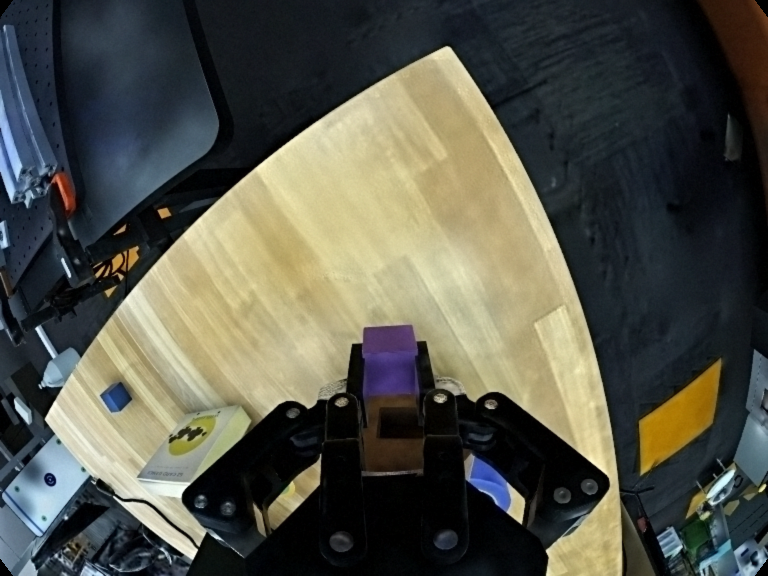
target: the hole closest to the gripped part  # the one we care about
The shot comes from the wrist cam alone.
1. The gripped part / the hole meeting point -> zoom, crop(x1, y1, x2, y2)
crop(280, 320, 460, 500)
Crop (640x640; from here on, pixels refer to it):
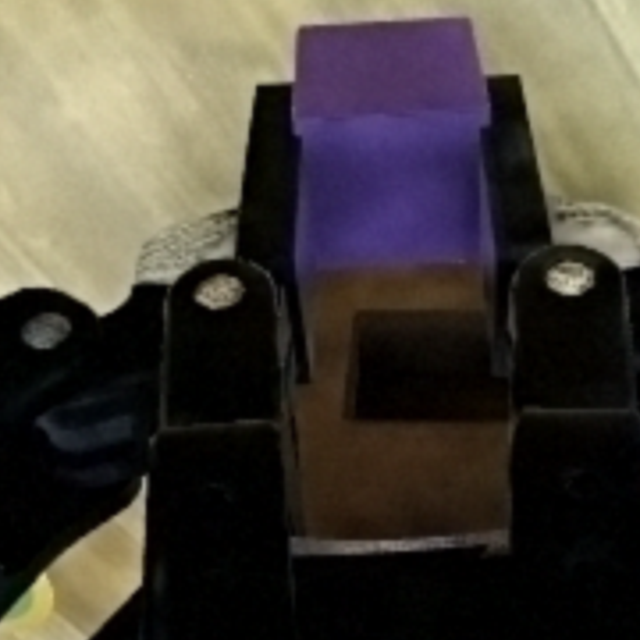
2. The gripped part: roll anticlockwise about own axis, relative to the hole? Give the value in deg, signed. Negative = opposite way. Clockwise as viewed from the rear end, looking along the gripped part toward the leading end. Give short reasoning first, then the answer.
Across its leading end, its midline runs from [308, 216] to [481, 205]
Matched to the hole, that would run from [309, 211] to [482, 210]
So it's rolled about 5° anticlockwise
Answer: 5
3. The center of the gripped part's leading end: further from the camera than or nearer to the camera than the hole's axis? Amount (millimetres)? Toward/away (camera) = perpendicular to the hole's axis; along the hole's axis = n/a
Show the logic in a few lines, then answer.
Leading end at [395, 211], hole at [430, 363]
Gap along the axis ≈ 35.3 mm
Pushed straight in, it lands at [402, 380]
Its miss has a component of 16.6 px nearer to the camera
Scale that way ≈ 4.09 px/mm
Offset = 16.6 / 4.09 = 4.1 mm
Answer: 4.1 mm nearer
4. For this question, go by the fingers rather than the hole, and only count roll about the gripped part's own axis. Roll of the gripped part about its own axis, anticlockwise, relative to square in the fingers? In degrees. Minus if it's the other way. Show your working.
Across its leading end, its midline runs from [308, 216] to [481, 205]
Square in the fingers, that would run from [308, 214] to [481, 207]
So it's rolled about 2° anticlockwise
Answer: 2
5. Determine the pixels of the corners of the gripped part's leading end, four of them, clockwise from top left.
[310, 166], [473, 156], [491, 261], [306, 272]
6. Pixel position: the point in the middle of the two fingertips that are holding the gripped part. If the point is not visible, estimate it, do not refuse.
[393, 136]
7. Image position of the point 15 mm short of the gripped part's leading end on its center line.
[390, 128]
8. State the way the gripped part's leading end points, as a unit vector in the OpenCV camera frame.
[0.05, 0.93, 0.37]
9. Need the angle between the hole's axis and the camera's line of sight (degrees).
46
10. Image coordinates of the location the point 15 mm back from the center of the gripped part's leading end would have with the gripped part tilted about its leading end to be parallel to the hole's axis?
[391, 125]
